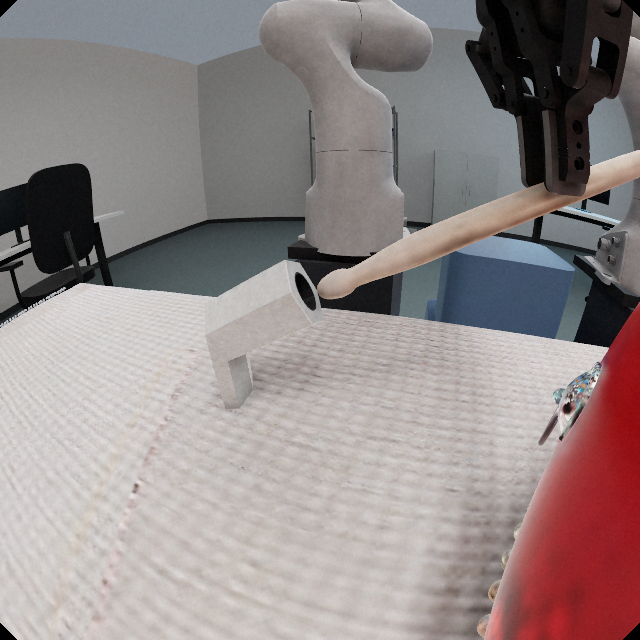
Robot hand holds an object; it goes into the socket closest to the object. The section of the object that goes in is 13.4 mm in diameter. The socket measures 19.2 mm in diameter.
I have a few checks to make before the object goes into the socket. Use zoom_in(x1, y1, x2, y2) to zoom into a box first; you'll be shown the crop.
zoom_in(240, 190, 410, 360)
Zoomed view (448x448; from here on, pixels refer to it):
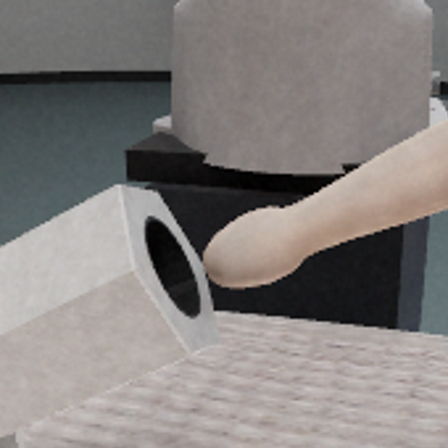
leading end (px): (206, 270)
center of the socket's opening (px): (173, 266)
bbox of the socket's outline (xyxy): [146, 220, 199, 314]
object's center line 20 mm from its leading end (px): (307, 226)
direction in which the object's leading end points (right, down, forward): [-0.89, 0.37, 0.28]
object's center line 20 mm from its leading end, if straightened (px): (306, 224)
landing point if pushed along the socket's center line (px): (181, 282)

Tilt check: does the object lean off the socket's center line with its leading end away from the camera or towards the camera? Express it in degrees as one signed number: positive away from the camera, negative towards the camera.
-1.2

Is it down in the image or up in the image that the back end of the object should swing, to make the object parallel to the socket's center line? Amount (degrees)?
0.9° up

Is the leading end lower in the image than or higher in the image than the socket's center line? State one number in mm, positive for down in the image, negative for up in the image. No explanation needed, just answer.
3.2
